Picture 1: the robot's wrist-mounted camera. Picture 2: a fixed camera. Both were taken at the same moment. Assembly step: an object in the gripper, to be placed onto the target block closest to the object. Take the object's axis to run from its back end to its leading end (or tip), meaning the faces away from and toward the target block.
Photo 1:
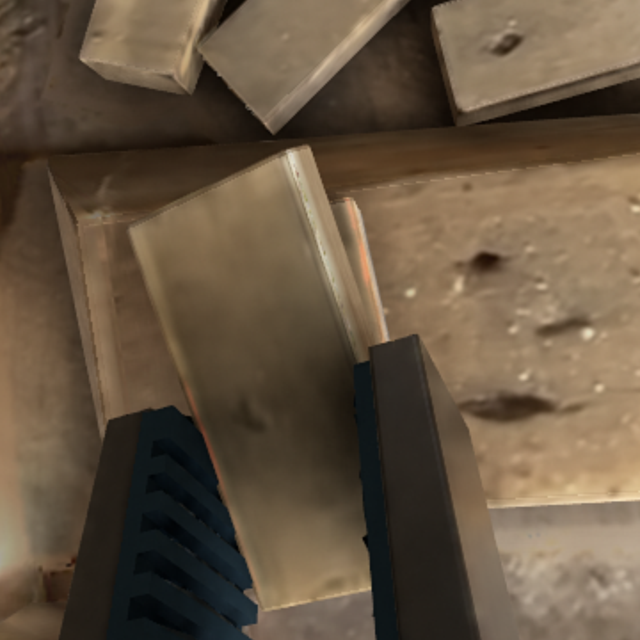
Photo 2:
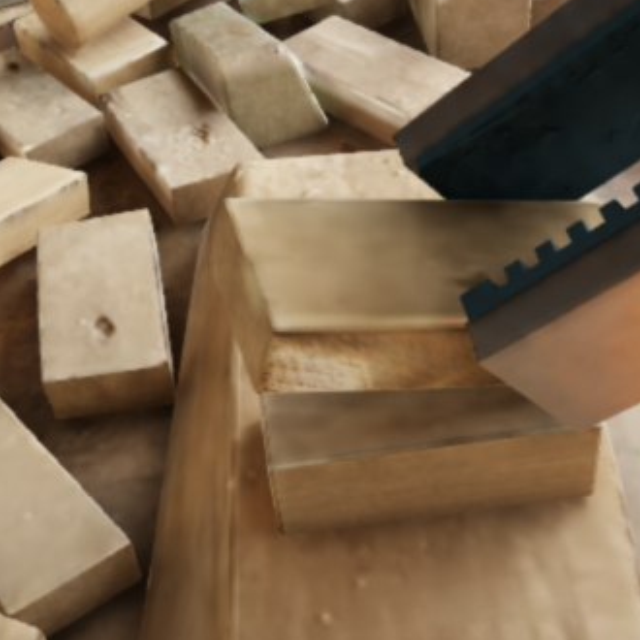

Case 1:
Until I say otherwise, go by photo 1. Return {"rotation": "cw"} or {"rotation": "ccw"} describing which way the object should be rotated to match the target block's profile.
{"rotation": "cw"}

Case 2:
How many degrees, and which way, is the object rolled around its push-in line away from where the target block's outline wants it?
4° counterclockwise.

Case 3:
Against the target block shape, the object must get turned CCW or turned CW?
CW

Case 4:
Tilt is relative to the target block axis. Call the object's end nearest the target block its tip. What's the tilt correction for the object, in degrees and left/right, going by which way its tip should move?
4° left

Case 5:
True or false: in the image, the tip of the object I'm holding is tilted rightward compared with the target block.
True

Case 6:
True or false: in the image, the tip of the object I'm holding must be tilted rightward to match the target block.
False

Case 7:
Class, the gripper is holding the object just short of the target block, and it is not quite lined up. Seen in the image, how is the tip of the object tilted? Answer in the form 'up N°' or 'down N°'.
up 18°
